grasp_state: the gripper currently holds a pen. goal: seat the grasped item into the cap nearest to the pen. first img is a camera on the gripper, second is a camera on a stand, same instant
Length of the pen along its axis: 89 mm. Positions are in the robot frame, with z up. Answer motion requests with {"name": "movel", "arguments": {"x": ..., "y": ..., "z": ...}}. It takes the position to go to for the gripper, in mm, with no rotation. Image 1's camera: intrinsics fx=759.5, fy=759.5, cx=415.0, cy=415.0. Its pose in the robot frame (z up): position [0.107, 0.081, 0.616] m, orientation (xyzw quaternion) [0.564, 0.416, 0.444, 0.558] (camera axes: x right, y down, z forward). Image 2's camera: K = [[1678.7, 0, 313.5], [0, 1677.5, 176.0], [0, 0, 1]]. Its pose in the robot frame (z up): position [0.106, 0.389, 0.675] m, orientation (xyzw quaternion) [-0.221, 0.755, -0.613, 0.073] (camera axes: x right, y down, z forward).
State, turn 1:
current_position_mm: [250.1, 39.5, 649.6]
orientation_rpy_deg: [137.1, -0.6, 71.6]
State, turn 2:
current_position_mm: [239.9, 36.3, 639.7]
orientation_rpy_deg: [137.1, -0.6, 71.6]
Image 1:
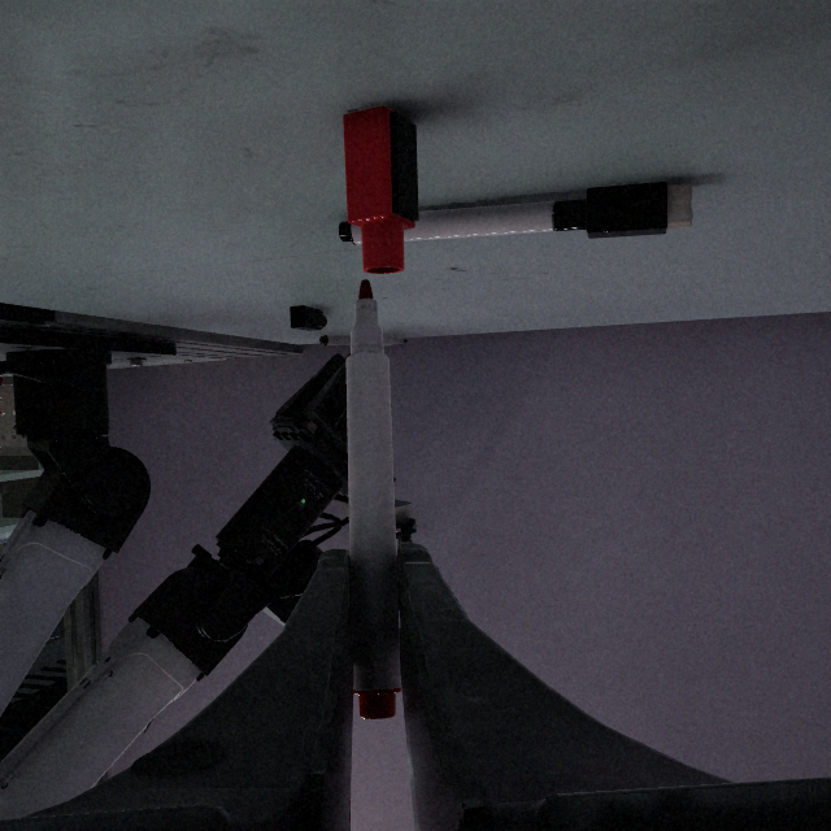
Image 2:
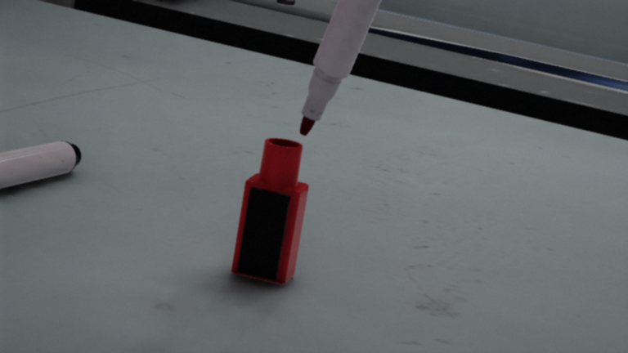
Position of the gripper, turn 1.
[250.1, 39.5, 649.6]
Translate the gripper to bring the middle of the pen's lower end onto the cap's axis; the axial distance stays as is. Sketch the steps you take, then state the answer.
Now at [239.9, 36.3, 639.7]
Move by [3.0, 3.4, 0.0]
x: 239.9 + 3.0 = 242.9
y: 36.3 + 3.4 = 39.7
z: 639.7 + 0.0 = 639.7
Answer: {"name": "movel", "arguments": {"x": 242.9, "y": 39.7, "z": 639.7}}
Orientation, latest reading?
[137.1, -0.6, 71.6]
